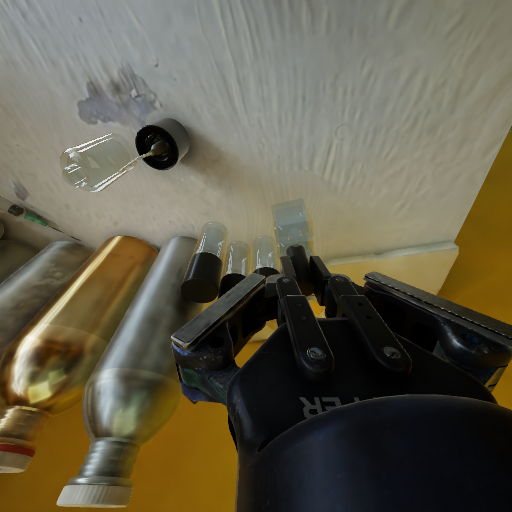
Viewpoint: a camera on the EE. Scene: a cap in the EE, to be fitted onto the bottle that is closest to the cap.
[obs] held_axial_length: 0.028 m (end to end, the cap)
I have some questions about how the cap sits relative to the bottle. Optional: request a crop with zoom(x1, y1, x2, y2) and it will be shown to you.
zoom(260, 200, 360, 300)
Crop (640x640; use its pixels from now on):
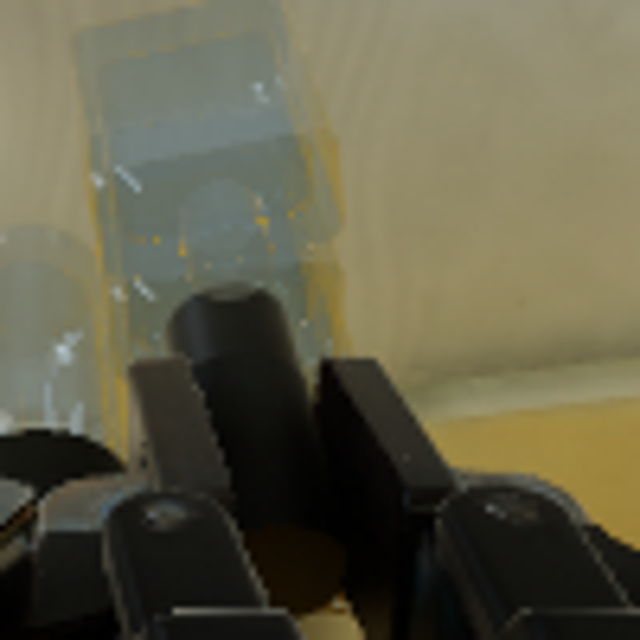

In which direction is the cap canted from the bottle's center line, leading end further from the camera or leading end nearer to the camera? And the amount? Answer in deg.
nearer, 4 degrees

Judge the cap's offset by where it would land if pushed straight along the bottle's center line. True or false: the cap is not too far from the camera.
False

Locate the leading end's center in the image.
(235, 406)

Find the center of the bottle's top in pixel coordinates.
(230, 264)

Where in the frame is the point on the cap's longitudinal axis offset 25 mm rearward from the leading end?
(266, 562)

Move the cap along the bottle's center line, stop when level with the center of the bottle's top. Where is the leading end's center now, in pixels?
(213, 304)
